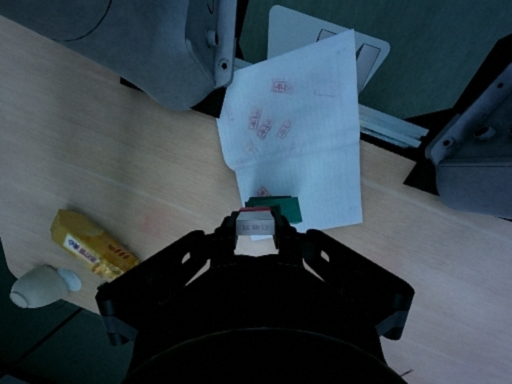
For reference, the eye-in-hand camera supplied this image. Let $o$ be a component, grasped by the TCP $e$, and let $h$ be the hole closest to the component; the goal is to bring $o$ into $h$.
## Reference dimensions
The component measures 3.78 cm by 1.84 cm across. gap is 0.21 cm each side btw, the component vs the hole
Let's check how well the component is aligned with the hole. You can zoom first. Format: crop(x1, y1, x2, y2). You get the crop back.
crop(200, 160, 300, 260)
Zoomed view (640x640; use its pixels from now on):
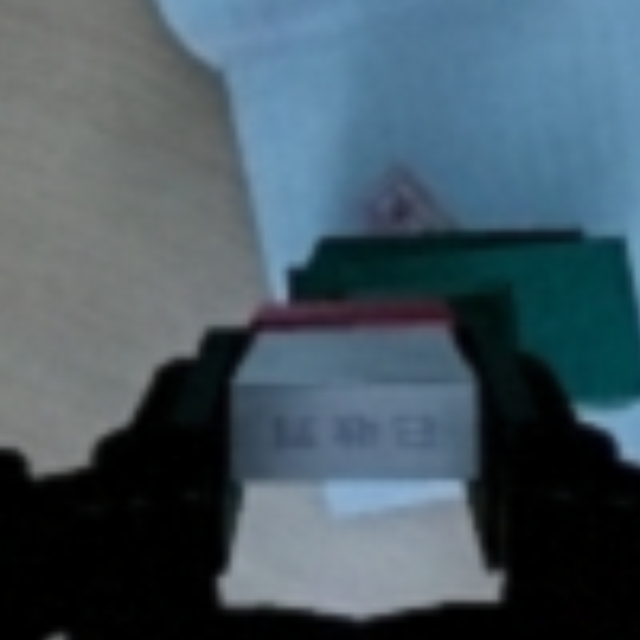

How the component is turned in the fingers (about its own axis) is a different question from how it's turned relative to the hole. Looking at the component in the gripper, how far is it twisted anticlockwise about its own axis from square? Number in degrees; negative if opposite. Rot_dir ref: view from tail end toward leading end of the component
0

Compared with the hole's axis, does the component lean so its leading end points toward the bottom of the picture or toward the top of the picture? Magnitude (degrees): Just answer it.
Up, 21°

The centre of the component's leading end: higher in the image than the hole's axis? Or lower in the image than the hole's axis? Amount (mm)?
Lower, 6 mm

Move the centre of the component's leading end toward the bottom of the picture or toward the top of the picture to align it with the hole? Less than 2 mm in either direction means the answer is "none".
Up
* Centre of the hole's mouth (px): (424, 334)
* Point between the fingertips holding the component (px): (353, 396)
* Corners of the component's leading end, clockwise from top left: (259, 303), (444, 300), (445, 390), (261, 393)
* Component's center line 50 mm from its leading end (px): (353, 406)
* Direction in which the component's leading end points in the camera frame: [-0.01, -0.03, 1.00]
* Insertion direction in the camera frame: [-0.02, 0.33, 0.94]

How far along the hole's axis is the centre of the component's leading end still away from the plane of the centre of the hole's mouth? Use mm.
Can't tell exactly when looking along the axis: about 8 to 31 mm. A look from the side would help.
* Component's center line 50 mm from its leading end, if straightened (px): (356, 286)
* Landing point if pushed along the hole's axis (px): (352, 359)
